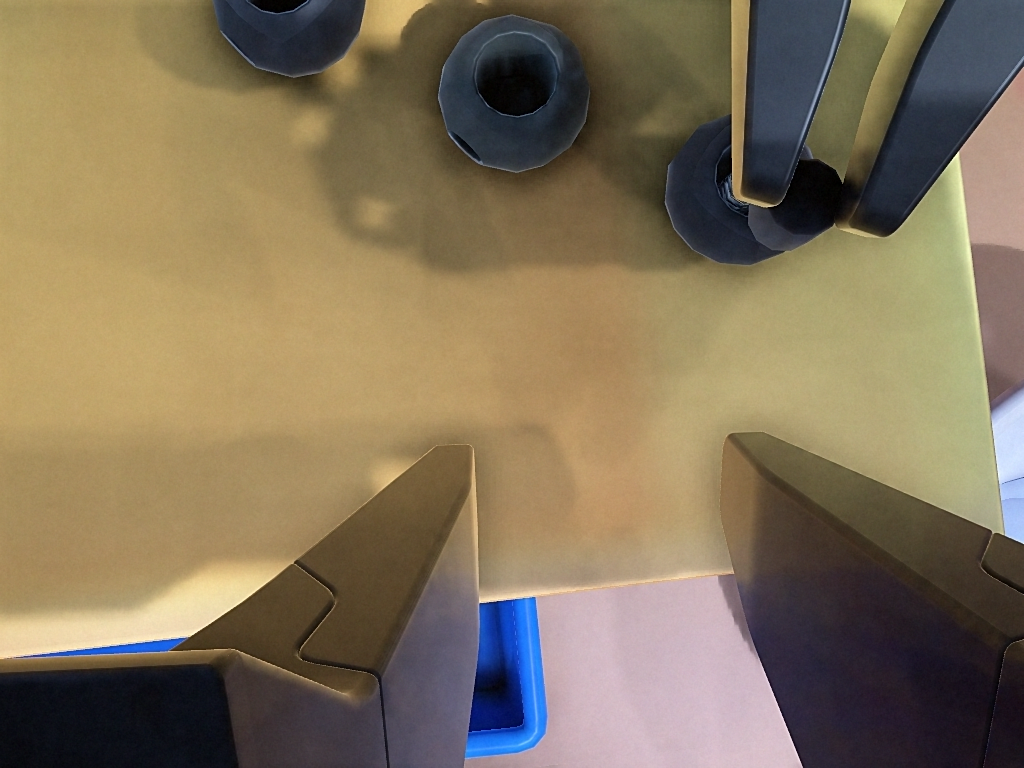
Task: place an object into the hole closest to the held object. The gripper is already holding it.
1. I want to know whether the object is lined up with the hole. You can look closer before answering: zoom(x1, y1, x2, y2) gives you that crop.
zoom(590, 50, 920, 380)
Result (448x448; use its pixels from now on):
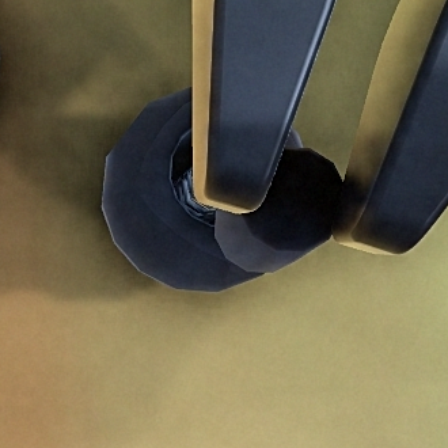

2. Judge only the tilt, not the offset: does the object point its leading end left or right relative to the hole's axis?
Right

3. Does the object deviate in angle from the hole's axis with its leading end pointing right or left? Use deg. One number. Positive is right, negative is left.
6.3

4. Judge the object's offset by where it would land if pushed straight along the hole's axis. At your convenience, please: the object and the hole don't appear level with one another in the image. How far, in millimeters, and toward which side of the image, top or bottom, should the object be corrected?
Toward the top, 5.1 mm

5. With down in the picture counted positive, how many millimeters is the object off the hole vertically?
5.1 mm
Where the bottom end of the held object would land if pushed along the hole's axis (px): [251, 232]
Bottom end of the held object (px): [261, 226]
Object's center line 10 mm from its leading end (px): [286, 204]
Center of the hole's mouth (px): [226, 171]
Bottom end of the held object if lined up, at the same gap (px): [235, 163]
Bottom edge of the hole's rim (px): [226, 226]
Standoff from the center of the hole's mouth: 2.7 mm

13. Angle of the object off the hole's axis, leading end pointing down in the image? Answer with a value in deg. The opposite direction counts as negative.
-1.4
